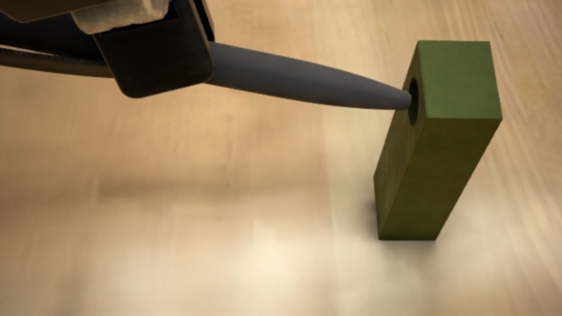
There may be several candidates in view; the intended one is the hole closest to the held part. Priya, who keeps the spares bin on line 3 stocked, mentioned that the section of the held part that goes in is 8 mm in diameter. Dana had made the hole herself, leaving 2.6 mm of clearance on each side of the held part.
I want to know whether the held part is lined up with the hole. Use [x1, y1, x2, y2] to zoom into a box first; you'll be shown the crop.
[310, 10, 470, 170]
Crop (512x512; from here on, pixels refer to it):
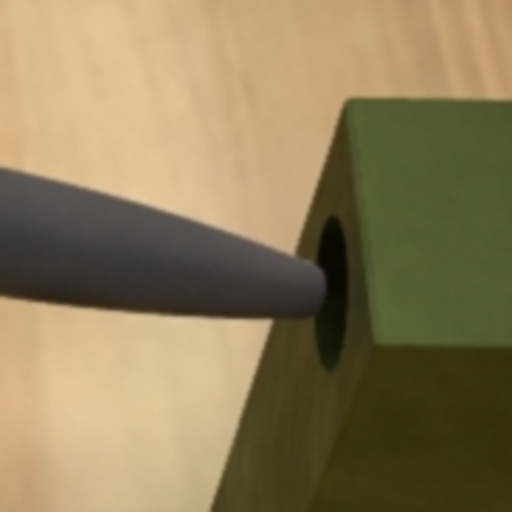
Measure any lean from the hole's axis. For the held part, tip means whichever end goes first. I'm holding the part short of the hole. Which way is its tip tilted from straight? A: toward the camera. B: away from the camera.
B
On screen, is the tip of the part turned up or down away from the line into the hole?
down
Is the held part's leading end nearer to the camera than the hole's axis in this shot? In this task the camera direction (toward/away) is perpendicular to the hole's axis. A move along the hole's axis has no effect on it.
Yes
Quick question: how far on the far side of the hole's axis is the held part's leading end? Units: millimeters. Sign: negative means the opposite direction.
-7.9
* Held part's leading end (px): [318, 293]
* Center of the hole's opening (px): [330, 293]
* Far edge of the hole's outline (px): [314, 293]
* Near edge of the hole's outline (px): [348, 294]
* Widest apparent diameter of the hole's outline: 159 px
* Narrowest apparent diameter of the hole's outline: 34 px
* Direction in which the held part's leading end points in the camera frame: [0.95, 0.15, 0.29]
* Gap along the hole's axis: 2.7 mm
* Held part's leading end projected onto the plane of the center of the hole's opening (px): [352, 294]
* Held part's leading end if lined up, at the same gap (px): [298, 293]
